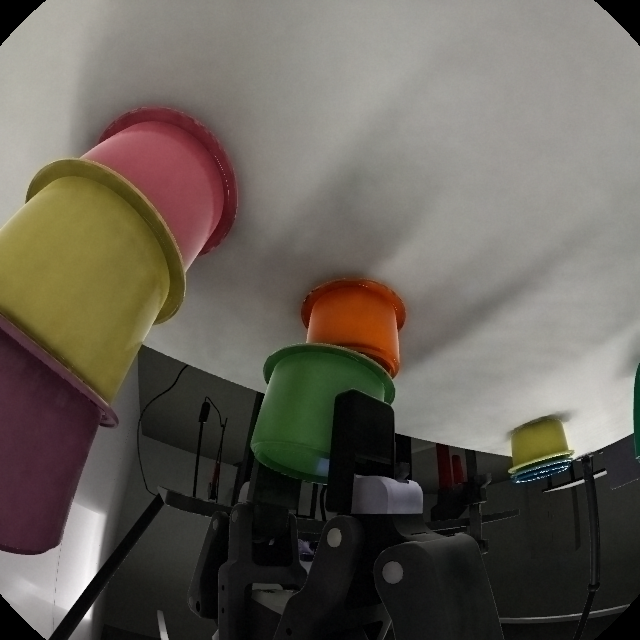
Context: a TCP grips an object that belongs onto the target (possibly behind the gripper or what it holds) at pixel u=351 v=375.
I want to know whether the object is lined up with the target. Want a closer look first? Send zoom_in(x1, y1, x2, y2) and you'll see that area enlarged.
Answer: zoom_in(190, 280, 440, 530)
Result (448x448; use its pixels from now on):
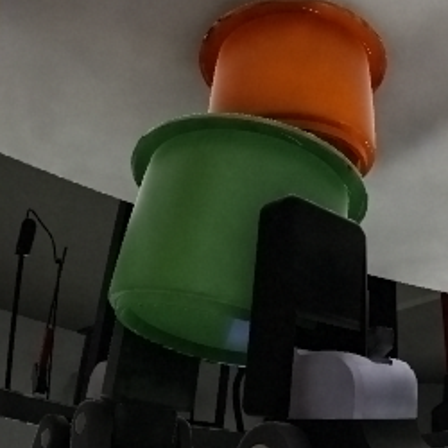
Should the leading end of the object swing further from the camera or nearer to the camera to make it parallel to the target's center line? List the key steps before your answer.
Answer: Leading end at [248, 188]
30 mm back along its center line: [218, 309]
If it were straight, that would be at [236, 315]
The difference has a component of 3.0 px nearer to the camera
At about 1.11 px/mm, that's 3.0 / 1.11 = 2.7 mm
Its back end leans asin(2.7 / 30) = 5° that way, so its leading end points further from the camera
Answer: nearer
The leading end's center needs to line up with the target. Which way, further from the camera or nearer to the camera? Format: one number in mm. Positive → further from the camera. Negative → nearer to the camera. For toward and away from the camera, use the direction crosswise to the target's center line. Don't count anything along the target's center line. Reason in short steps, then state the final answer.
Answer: Leading end at [248, 188], target at [289, 170]
Gap along the axis ≈ 5.8 mm
Pushed straight on, it lands at [250, 166]
Its miss has a component of 1.5 px nearer to the camera
Scale that way ≈ 2.05 px/mm
Offset = 1.5 / 2.05 = 0.7 mm
Answer: +0.7
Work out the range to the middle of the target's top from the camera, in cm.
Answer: 12.4 cm
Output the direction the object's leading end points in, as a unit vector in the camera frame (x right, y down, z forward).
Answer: [0.21, -0.70, 0.69]
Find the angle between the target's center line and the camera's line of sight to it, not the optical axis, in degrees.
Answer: 61
